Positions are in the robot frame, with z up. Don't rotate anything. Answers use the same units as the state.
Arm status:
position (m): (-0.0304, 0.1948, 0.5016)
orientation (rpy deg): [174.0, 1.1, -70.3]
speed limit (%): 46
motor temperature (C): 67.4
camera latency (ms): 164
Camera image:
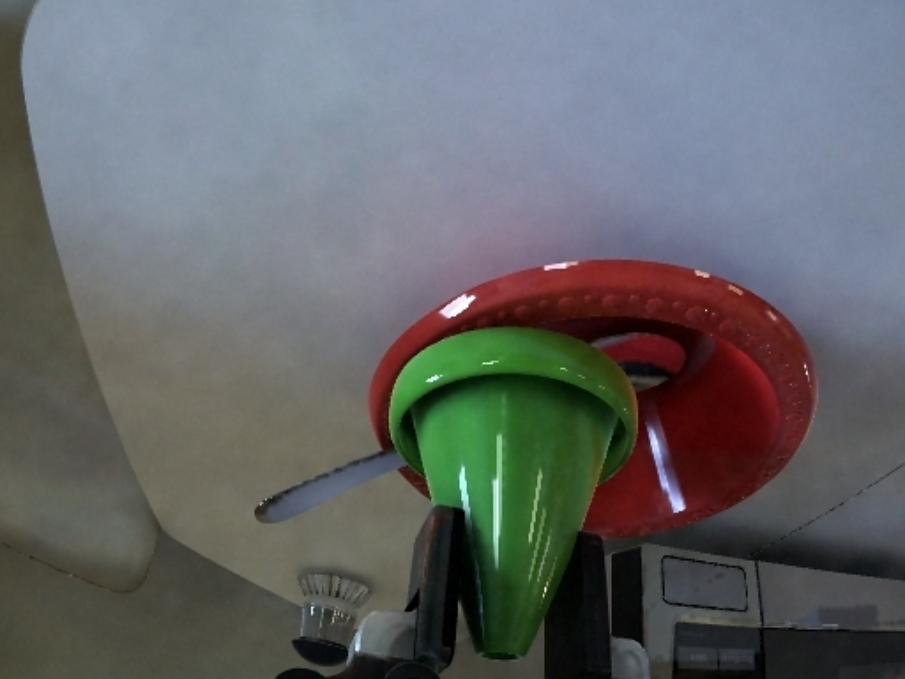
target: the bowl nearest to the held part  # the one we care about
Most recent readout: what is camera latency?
164 ms
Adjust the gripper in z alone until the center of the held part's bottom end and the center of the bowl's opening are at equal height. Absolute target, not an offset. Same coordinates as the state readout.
(-0.0304, 0.1948, 0.4996)
